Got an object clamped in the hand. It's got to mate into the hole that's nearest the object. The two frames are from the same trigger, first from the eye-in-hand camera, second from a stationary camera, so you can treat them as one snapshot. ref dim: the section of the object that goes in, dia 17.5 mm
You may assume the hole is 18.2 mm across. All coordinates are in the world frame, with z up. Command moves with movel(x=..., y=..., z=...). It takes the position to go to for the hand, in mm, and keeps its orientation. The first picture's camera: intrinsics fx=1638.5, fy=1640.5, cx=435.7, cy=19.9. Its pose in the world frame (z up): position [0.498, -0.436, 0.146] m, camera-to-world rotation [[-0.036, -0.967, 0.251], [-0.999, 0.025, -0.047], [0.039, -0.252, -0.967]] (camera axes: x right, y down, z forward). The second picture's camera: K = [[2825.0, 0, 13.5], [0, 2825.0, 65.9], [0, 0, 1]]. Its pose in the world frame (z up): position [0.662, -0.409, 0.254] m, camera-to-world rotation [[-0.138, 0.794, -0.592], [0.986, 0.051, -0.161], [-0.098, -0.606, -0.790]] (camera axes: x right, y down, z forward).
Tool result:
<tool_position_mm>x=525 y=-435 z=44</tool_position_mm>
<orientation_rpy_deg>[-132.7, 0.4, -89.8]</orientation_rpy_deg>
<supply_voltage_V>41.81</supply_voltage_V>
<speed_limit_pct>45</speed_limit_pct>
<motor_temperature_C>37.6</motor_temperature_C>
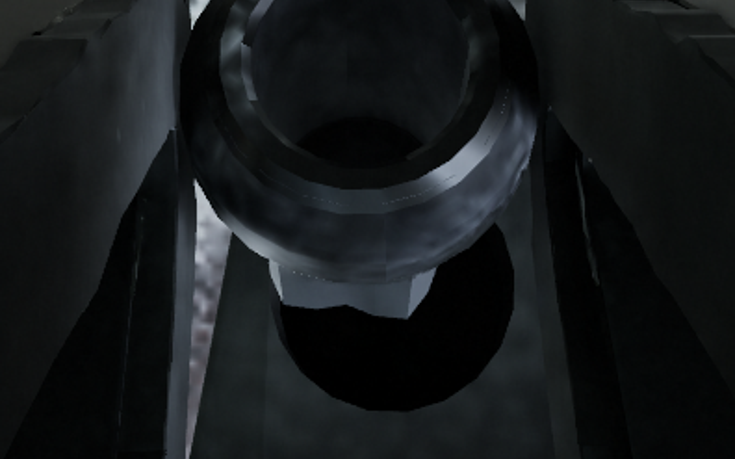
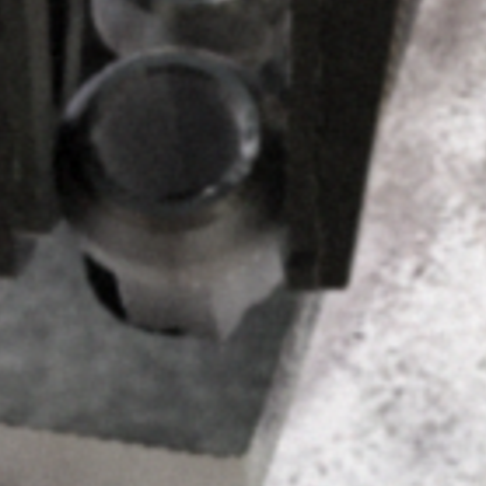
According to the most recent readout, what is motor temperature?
37.6 C

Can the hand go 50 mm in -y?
movel(x=525, y=-485, z=44)

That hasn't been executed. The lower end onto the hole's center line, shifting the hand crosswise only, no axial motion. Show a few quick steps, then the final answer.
Now at x=525 y=-435 z=44
Move by x=-5 y=-2 z=0
x: 525 - 5 = 520
y: -435 - 2 = -437
z: 44 + 0 = 44
So: movel(x=520, y=-437, z=44)
